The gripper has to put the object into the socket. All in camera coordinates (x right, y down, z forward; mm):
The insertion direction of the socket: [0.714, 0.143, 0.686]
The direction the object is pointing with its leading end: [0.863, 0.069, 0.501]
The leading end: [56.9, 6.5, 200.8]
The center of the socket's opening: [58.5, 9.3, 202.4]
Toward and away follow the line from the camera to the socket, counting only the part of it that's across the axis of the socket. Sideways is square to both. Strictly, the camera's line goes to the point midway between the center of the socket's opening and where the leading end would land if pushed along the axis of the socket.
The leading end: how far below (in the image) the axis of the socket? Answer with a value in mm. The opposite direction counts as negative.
-2.4
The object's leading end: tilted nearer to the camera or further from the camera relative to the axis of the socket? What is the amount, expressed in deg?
nearer, 13°
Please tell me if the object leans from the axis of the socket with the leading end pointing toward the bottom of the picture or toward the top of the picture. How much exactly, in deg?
up, 6°
